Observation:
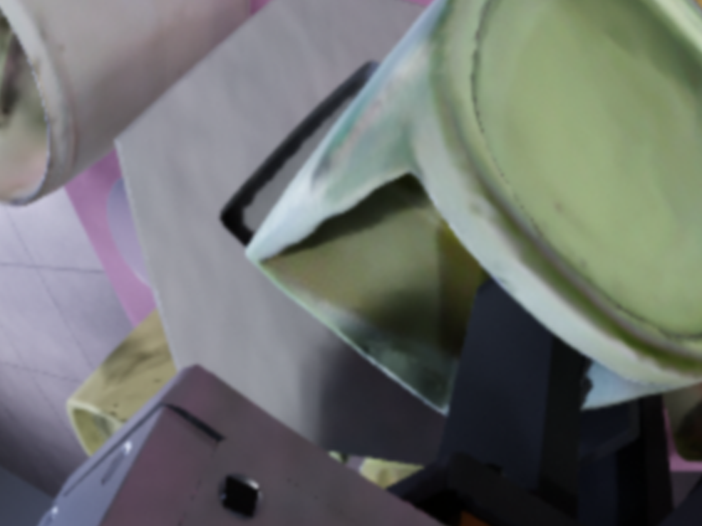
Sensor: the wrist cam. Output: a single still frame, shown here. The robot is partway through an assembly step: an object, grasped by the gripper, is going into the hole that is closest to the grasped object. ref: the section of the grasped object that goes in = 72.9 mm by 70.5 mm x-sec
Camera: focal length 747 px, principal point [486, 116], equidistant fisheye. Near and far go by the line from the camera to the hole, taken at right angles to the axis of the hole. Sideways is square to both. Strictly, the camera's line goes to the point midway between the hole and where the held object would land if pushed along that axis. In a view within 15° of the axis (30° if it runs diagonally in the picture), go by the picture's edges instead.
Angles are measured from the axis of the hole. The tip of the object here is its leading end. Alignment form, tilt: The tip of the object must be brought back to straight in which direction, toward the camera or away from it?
The tip must be brought back 16° away from the camera.
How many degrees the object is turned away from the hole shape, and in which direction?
5° counterclockwise
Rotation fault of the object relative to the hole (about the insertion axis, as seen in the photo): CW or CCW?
CCW
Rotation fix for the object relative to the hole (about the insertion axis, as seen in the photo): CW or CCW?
CW
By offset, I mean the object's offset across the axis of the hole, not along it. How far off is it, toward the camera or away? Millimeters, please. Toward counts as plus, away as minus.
+8.1 mm
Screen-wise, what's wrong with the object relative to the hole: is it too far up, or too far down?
It's too far down on the screen.
